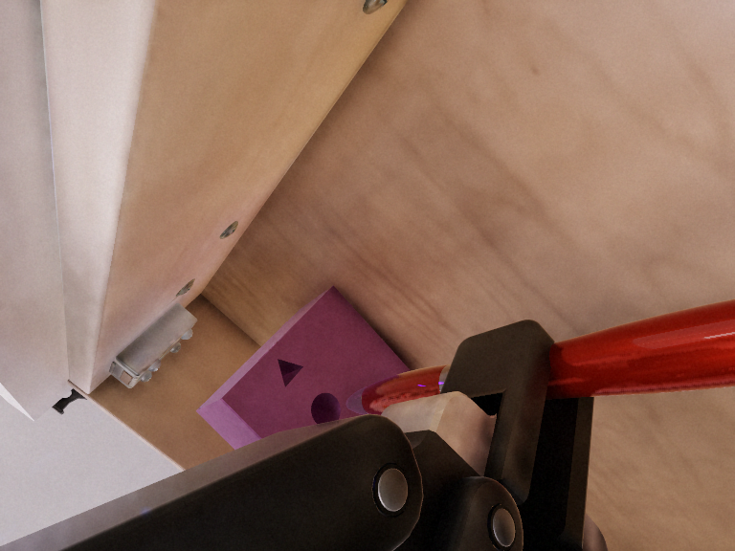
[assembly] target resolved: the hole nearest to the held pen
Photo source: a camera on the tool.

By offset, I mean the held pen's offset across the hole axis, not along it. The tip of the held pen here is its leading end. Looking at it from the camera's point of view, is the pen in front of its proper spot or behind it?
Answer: front
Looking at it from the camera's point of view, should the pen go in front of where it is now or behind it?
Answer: behind
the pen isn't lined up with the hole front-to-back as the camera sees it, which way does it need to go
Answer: back, away from the camera
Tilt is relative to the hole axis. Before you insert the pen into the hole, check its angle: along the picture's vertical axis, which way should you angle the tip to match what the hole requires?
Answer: Down
